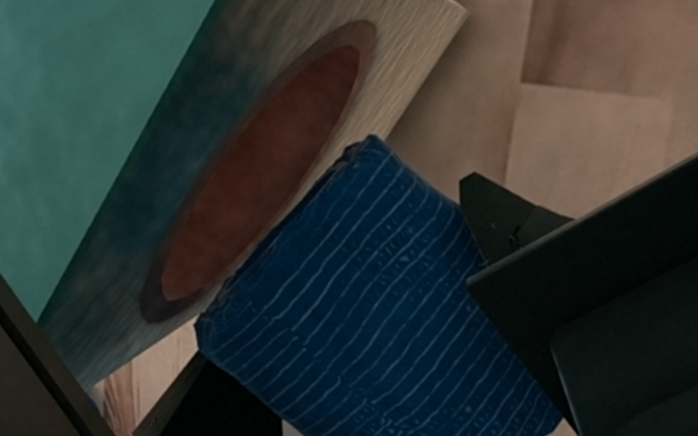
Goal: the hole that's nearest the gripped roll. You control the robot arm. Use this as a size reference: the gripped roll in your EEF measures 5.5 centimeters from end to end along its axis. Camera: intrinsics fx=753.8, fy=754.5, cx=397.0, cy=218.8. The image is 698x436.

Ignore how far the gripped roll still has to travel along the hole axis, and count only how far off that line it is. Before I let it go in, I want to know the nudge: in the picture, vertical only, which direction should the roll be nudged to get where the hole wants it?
Up
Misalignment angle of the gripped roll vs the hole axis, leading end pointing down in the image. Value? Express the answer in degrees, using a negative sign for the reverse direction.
-6
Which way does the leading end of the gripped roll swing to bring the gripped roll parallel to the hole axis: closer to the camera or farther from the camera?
farther
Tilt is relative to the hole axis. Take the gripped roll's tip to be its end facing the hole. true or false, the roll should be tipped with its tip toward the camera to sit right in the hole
false
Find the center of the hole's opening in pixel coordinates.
(267, 175)
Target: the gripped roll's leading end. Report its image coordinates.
(276, 224)
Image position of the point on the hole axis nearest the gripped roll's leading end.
(296, 197)
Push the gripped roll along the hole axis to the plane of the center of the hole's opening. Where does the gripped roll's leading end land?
(247, 203)
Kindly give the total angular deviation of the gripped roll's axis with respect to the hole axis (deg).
14
